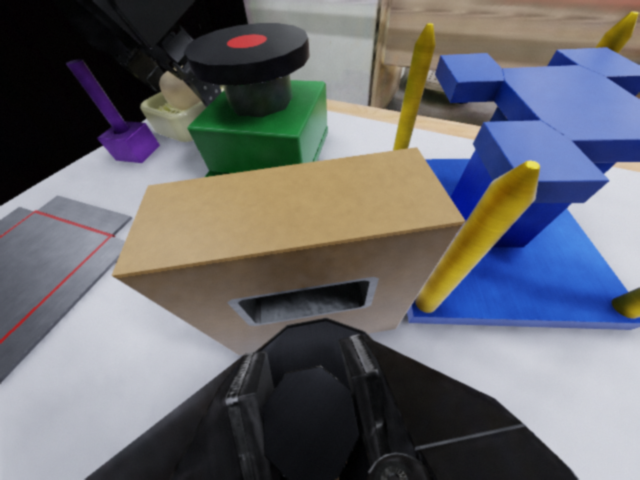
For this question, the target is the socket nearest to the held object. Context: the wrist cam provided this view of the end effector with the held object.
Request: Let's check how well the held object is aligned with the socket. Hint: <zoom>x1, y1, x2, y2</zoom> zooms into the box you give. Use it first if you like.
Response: <zoom>120, 170, 430, 480</zoom>
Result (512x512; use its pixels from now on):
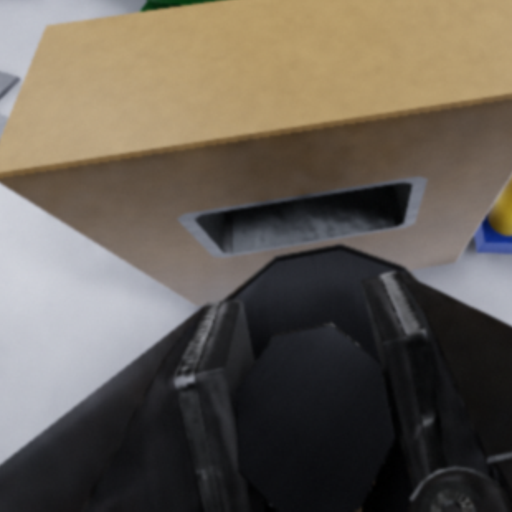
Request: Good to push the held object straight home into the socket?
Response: Not yet. Tilt the held object's tail end 4° nearer to the camera, pivoting on its leading end. Then slide it straight in.
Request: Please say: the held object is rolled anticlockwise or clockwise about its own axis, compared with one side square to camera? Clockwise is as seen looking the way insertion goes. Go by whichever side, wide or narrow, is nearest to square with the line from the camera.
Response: anticlockwise
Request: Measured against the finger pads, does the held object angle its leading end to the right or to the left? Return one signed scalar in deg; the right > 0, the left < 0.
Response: 0
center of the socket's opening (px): x=309, y=221
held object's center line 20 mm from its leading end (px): x=326, y=349
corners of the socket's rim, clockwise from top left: x=191, y=216, x=413, y=180, x=403, y=225, x=225, y=255
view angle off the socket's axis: 68°
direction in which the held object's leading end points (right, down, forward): [-0.17, -0.83, 0.53]
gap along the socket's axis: 11.0 mm
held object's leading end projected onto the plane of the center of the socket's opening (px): x=309, y=222
